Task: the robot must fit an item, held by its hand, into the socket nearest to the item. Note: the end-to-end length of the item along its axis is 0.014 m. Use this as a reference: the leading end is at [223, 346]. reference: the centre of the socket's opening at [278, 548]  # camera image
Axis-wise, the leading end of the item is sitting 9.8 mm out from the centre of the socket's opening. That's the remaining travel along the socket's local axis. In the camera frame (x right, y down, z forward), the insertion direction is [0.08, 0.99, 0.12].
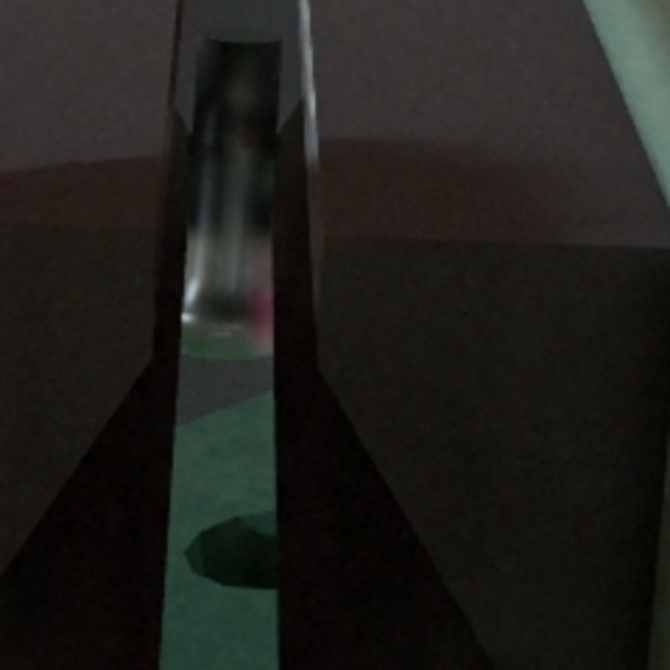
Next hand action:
Tilt the item's tail end 7° left, pivoting on its leading end. Shift the item 1.7 mm right and 1.5 mm to the far side. Then push it straight in.
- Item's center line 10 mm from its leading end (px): [235, 117]
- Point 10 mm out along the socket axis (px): [261, 328]
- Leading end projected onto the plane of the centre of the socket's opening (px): [240, 565]
